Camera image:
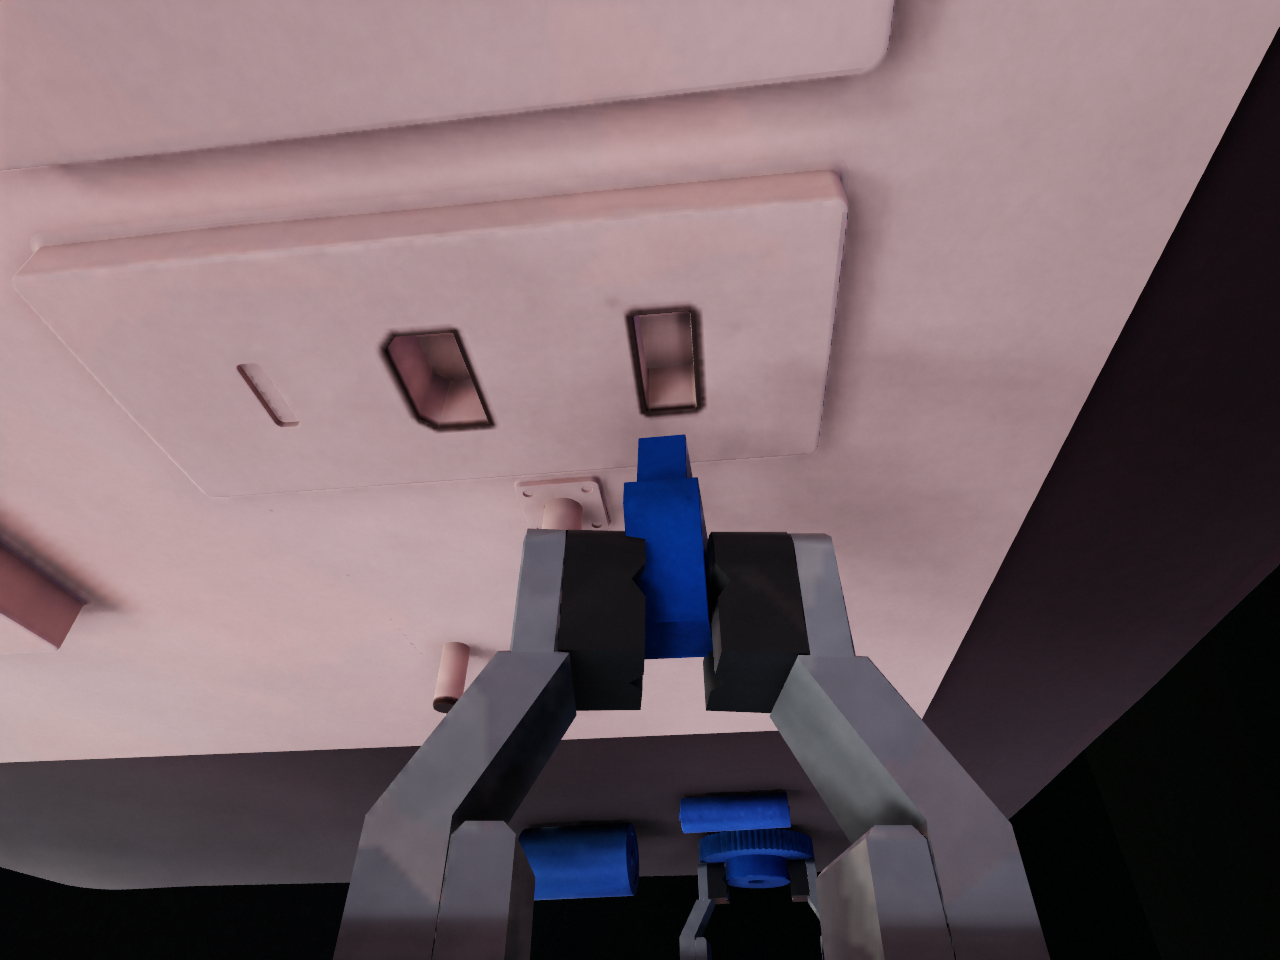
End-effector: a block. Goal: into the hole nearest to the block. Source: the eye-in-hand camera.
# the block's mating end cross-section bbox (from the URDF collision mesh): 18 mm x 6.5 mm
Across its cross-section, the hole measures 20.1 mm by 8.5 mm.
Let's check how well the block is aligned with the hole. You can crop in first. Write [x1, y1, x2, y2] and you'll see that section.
[380, 180, 960, 760]
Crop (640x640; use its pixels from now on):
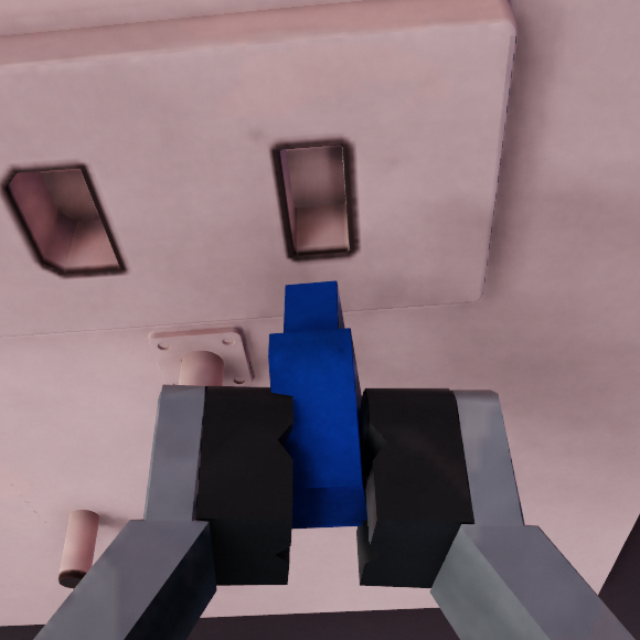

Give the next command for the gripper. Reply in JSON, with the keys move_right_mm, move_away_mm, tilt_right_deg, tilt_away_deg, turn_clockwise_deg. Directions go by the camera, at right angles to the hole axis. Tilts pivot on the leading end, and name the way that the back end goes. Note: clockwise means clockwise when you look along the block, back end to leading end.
{"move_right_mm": 0.2, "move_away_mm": -3.0, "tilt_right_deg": 1, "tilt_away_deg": 0, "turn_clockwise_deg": 3}

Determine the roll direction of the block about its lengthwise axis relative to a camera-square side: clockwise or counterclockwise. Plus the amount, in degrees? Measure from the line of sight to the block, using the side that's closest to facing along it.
Counterclockwise, 6 degrees

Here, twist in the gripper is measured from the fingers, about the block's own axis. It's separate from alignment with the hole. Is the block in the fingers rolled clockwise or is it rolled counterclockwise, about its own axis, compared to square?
Counterclockwise

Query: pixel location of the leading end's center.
(320, 328)

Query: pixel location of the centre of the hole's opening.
(316, 204)

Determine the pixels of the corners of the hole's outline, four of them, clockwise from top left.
(278, 150), (342, 144), (350, 252), (293, 256)

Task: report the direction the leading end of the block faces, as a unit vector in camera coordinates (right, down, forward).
[0.01, -0.77, 0.64]

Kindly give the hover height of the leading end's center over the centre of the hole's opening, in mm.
20.4 mm

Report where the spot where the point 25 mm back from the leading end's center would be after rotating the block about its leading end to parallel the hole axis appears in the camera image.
(327, 504)

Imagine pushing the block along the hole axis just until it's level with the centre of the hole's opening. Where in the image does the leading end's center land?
(315, 220)
